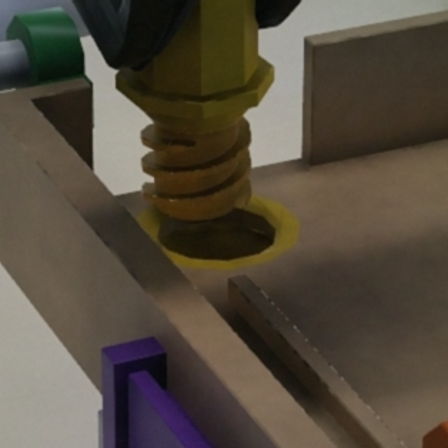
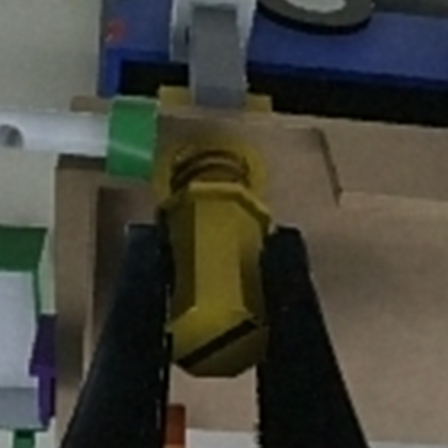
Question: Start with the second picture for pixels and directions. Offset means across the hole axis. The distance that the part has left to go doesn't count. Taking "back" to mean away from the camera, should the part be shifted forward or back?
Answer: back

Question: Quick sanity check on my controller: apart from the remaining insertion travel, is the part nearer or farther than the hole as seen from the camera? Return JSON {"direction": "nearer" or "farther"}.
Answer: {"direction": "nearer"}

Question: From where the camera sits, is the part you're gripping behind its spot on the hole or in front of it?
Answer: In front
